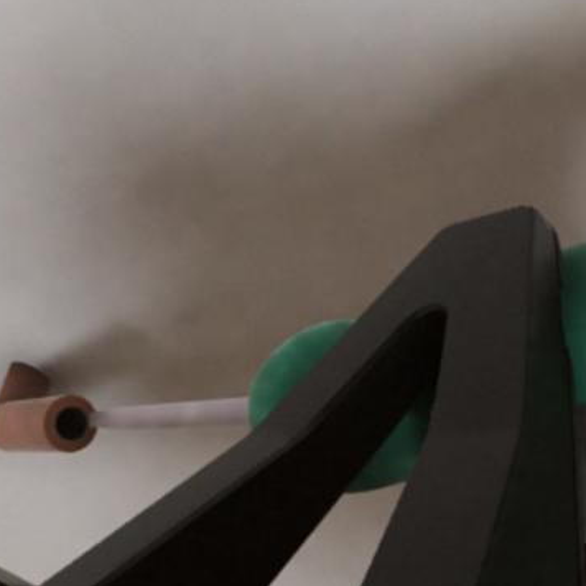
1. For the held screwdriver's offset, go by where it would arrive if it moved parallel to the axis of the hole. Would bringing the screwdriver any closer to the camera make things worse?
Yes
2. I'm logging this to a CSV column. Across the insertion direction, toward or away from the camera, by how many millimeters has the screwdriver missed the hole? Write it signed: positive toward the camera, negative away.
2
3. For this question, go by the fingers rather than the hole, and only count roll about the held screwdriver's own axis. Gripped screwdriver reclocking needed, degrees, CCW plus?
-30°
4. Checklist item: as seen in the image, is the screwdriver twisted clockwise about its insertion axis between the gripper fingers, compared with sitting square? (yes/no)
No
